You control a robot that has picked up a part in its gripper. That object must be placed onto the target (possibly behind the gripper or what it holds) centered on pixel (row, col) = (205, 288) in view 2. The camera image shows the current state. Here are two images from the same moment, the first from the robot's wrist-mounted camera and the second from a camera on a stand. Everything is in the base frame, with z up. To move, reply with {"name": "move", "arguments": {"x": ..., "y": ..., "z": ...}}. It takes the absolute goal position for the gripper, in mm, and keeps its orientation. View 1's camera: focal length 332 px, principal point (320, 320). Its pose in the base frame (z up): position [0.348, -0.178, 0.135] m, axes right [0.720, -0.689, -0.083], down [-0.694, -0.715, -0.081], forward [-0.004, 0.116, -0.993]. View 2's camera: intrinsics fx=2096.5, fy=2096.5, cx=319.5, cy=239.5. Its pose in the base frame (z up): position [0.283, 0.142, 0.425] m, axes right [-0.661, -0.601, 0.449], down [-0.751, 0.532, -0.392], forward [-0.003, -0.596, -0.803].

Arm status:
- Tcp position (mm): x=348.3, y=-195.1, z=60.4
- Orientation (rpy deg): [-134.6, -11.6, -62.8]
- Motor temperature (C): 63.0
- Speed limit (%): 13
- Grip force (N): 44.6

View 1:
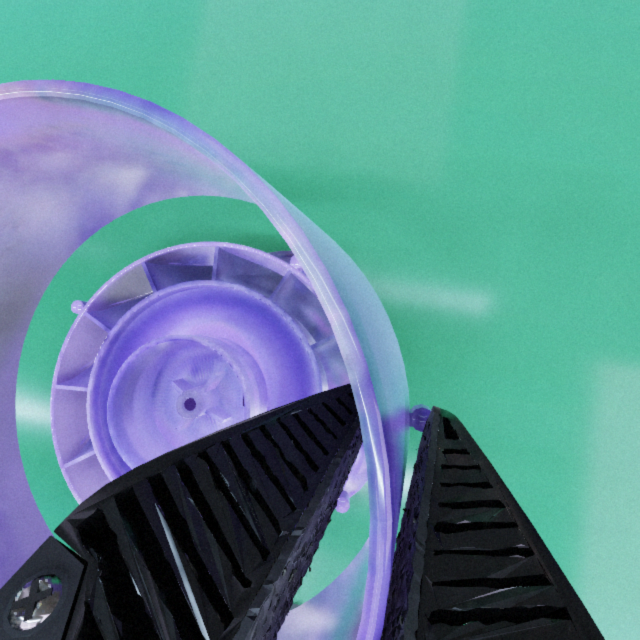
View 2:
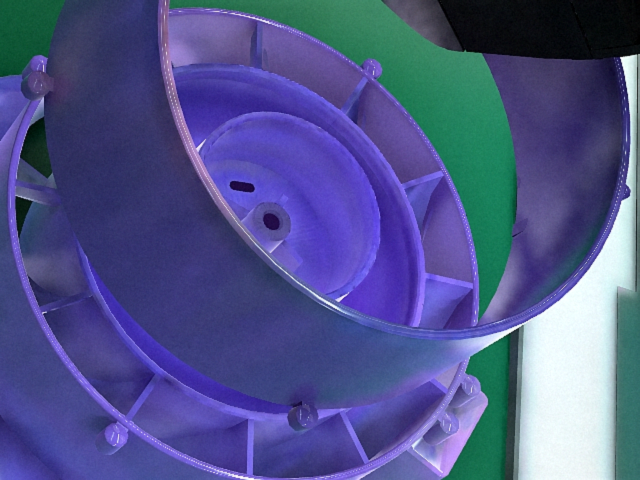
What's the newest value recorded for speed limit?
13%
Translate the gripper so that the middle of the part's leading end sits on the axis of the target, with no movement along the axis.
{"name": "move", "arguments": {"x": 338.7, "y": -191.3, "z": 60.4}}
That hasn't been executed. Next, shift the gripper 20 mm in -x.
{"name": "move", "arguments": {"x": 328.3, "y": -195.1, "z": 60.4}}
